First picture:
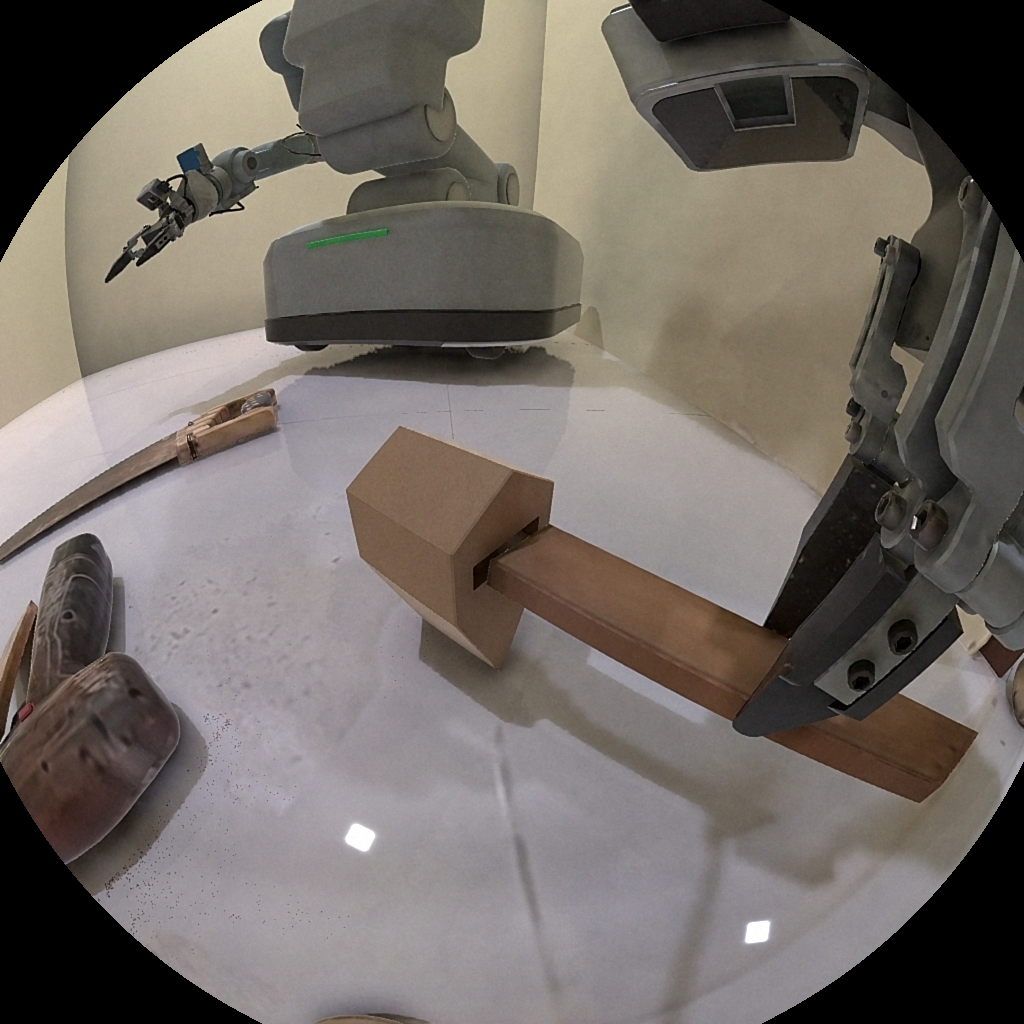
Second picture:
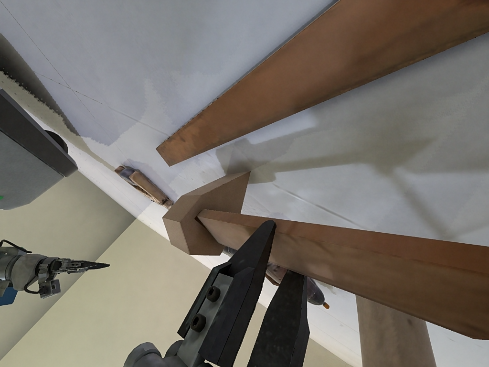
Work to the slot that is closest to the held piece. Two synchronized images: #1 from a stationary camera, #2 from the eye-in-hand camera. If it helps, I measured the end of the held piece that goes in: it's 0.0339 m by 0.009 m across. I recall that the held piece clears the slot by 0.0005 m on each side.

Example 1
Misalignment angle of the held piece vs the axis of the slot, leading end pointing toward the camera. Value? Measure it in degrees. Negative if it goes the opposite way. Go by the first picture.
-1
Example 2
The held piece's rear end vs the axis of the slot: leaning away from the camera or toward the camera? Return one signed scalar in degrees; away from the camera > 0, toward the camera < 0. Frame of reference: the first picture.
-1
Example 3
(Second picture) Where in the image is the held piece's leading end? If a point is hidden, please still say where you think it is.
(211, 226)
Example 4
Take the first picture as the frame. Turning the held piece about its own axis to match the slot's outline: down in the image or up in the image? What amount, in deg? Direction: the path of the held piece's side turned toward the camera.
down, 9°
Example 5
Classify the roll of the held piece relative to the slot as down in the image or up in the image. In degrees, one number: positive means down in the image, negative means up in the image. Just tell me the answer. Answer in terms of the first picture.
-9
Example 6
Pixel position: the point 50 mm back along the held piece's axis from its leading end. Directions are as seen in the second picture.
(246, 235)
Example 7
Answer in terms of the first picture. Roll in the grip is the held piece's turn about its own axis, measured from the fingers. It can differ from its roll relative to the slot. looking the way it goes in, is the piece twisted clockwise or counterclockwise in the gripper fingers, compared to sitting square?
clockwise
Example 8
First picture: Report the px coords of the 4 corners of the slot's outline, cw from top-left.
(473, 567), (539, 515), (536, 538), (473, 591)
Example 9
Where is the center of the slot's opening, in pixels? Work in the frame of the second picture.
(211, 226)
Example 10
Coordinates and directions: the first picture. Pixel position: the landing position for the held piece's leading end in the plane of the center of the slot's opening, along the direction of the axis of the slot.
(511, 547)
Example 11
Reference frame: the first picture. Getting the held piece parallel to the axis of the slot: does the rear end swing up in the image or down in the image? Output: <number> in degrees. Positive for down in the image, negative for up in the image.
-1
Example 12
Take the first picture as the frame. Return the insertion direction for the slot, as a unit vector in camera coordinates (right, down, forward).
[-0.80, -0.37, 0.47]
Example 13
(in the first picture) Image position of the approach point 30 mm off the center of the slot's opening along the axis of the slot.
(589, 592)
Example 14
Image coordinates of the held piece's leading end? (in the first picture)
(518, 550)
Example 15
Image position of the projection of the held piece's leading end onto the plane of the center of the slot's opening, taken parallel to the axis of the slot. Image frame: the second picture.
(209, 225)
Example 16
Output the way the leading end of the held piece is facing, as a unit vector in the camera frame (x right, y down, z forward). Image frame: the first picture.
[-0.79, -0.38, 0.49]
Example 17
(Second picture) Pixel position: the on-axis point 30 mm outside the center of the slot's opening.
(229, 230)
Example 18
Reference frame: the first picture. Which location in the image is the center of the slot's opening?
(508, 551)
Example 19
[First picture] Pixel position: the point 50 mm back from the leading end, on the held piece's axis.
(659, 624)
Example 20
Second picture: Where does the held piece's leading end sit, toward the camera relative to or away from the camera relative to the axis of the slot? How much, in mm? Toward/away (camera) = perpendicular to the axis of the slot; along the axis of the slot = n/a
toward, 2 mm
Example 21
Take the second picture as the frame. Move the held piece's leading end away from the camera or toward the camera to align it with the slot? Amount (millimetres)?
away, 2 mm
